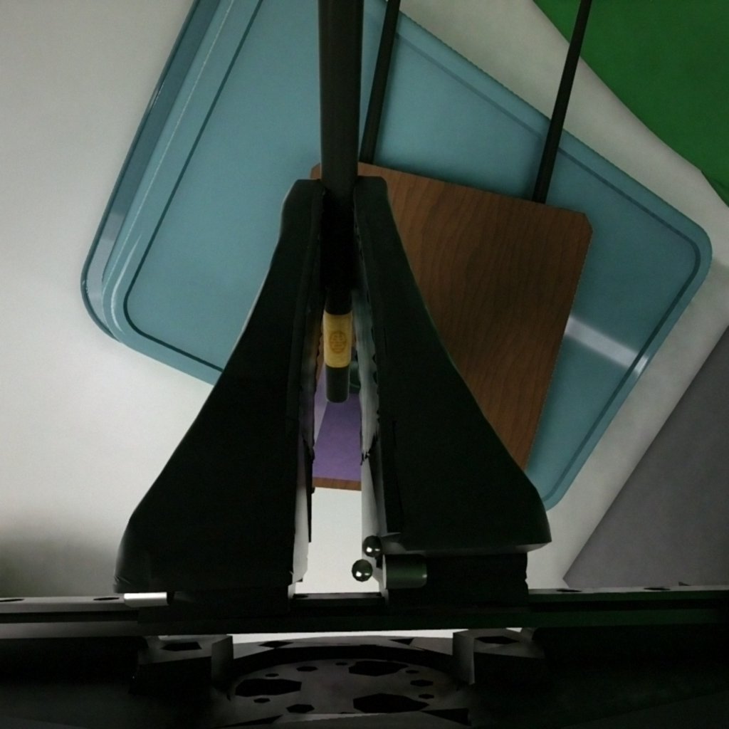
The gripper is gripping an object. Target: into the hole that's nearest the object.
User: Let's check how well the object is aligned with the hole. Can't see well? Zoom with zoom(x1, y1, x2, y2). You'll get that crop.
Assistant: zoom(240, 330, 420, 510)
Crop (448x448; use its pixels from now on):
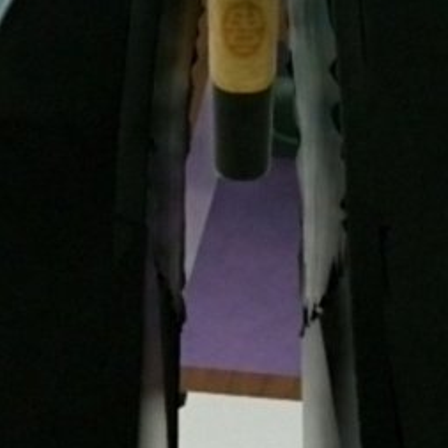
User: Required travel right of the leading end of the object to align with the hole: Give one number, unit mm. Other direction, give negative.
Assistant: +5.3
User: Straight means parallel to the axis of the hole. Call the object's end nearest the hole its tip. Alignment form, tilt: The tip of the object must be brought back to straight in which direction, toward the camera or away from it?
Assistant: The tip must be brought back 12.8° toward the camera.
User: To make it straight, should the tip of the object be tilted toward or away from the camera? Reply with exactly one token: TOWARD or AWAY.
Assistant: TOWARD
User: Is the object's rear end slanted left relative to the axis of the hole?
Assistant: Yes
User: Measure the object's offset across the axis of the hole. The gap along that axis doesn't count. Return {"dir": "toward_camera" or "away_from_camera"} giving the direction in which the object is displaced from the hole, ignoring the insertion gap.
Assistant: {"dir": "toward_camera"}
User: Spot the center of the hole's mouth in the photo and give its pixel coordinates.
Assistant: [303, 111]
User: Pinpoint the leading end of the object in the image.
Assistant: [241, 161]
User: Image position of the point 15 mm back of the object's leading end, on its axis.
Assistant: [242, 80]
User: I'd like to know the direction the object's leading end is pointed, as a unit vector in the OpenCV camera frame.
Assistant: [-0.05, 0.63, 0.78]
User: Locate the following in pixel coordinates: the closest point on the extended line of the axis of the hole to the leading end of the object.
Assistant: [308, 95]
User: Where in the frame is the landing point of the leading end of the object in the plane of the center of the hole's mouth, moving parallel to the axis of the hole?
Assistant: [237, 177]
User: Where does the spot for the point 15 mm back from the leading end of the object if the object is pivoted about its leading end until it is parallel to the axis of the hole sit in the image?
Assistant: [270, 65]
